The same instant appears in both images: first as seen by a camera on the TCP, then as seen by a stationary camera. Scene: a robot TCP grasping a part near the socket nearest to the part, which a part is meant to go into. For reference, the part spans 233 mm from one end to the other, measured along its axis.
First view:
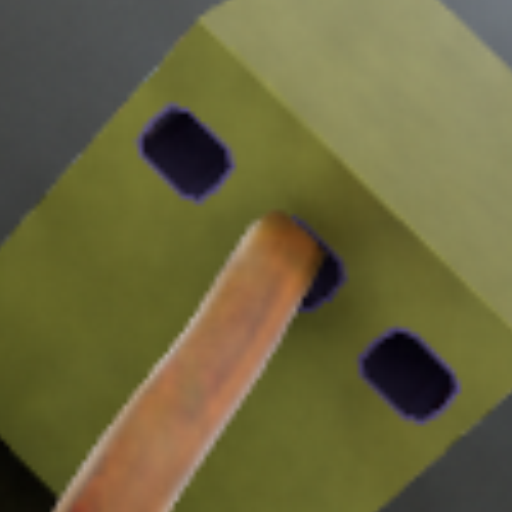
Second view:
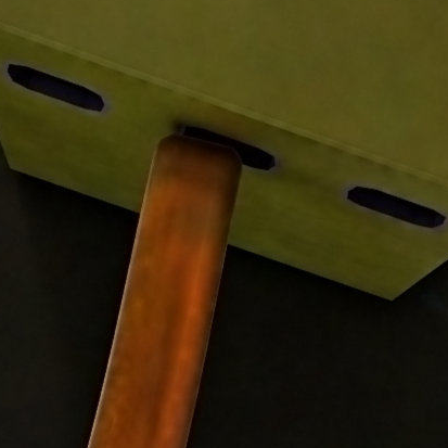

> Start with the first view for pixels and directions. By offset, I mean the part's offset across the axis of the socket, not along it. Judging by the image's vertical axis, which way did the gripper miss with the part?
Up
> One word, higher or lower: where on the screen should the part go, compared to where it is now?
lower
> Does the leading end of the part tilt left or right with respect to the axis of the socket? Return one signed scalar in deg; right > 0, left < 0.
-7
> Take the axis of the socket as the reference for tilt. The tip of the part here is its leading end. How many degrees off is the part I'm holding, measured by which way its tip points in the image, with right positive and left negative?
-7°
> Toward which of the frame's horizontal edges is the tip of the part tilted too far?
Toward the top edge
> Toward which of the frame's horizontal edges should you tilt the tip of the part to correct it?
Toward the bottom edge
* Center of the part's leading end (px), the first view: [286, 242]
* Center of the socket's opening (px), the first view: [296, 263]
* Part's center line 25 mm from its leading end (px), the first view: [232, 326]
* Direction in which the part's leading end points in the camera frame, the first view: [0.32, -0.36, 0.88]
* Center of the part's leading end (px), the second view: [201, 144]
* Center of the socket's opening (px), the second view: [227, 148]
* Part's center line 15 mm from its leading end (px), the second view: [170, 278]
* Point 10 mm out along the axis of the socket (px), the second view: [196, 233]
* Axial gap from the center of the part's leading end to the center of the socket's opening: 1 mm
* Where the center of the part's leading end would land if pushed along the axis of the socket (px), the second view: [204, 136]
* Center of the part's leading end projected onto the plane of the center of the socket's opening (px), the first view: [289, 240]
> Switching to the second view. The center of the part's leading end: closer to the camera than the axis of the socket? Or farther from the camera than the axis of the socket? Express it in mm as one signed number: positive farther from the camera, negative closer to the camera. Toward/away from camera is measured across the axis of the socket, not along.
-2
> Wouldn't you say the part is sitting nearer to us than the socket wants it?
Yes
